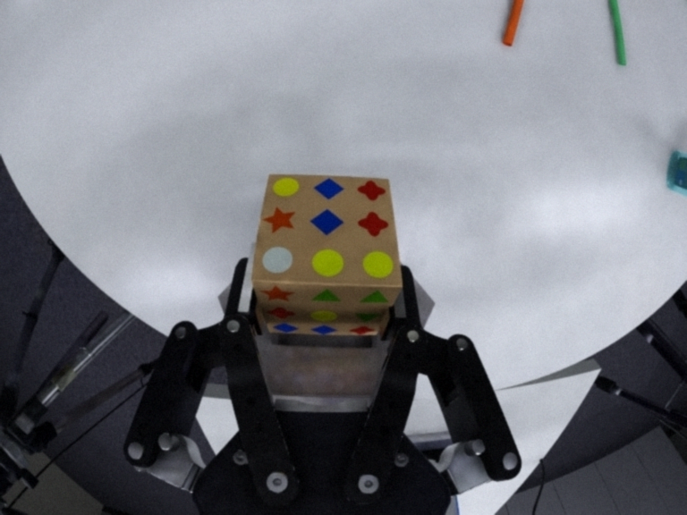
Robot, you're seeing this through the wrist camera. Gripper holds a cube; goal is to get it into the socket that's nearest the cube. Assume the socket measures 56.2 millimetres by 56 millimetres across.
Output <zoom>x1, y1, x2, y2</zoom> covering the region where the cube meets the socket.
<zoom>200, 150, 480, 430</zoom>
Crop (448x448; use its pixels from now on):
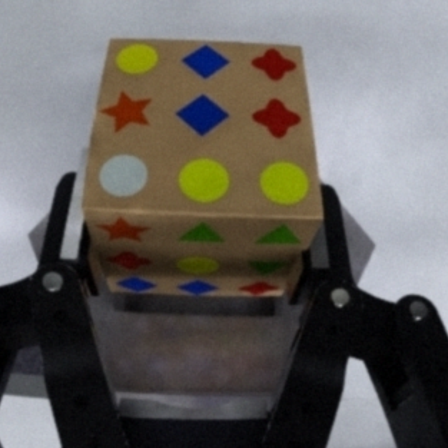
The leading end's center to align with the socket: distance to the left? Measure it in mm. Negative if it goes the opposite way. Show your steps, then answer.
Leading end at (199, 218), socket at (200, 241)
Gap along the axis ≈ 13.3 mm
Pushed straight in, it lands at (199, 240)
Its miss has a component of 1.0 px to the left
Scale that way ≈ 2.86 px/mm
Offset = 1.0 / 2.86 = 0.3 mm
Answer: -0.3
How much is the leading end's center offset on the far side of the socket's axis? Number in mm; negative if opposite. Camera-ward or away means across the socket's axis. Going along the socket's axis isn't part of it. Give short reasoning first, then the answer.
Leading end at (199, 218), socket at (200, 241)
Gap along the axis ≈ 13.3 mm
Pushed straight in, it lands at (199, 240)
Its miss has a component of 1.6 px further from the camera
Scale that way ≈ 2.41 px/mm
Offset = 1.6 / 2.41 = 0.7 mm
Answer: 0.7
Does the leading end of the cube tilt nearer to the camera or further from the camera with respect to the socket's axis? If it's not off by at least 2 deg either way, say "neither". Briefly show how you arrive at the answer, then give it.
If it were straight, the cube would be seen about 35° from end-on
It's seen about 27° from end-on
Its tail end leans 35 - 27 = 8° nearer to the camera, so its leading end points further from the camera
Answer: Further
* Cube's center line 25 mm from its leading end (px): (200, 179)
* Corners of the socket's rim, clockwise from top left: (130, 177), (276, 181), (285, 316), (112, 311)
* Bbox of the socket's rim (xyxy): [112, 177, 285, 316]
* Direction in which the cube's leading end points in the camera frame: [-0.05, 0.53, 0.85]
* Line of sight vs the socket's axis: 32 deg
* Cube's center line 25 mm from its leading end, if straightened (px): (200, 170)
